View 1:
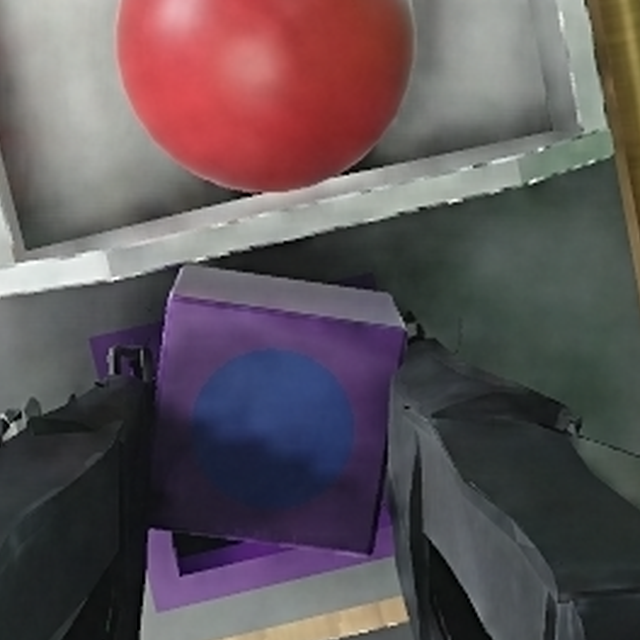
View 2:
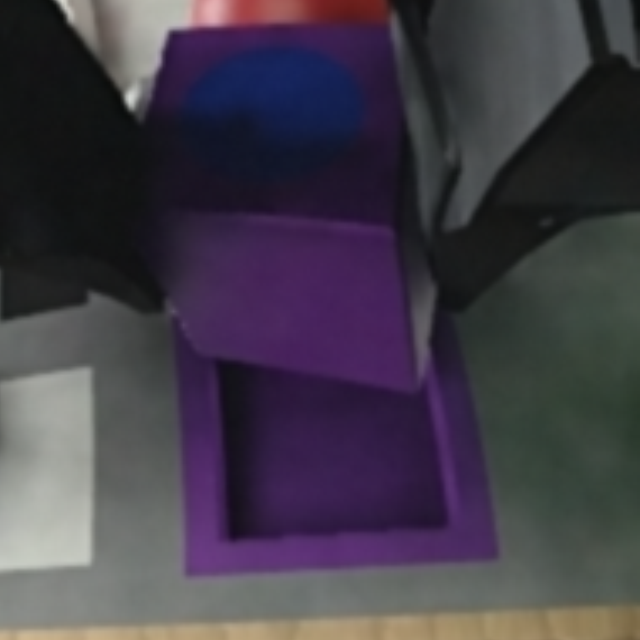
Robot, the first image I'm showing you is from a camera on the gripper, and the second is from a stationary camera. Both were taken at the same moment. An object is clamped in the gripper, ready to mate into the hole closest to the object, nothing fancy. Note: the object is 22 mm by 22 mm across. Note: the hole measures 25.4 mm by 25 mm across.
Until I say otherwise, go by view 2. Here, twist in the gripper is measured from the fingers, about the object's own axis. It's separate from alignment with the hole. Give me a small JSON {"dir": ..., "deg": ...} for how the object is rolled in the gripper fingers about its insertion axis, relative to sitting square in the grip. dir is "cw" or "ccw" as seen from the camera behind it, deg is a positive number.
{"dir": "cw", "deg": 10}
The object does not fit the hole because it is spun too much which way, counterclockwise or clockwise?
clockwise
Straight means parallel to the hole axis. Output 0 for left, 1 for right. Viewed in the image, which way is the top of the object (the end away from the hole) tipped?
0
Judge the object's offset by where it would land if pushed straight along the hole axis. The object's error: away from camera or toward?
Away from the camera.
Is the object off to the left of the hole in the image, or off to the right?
It's off to the right.
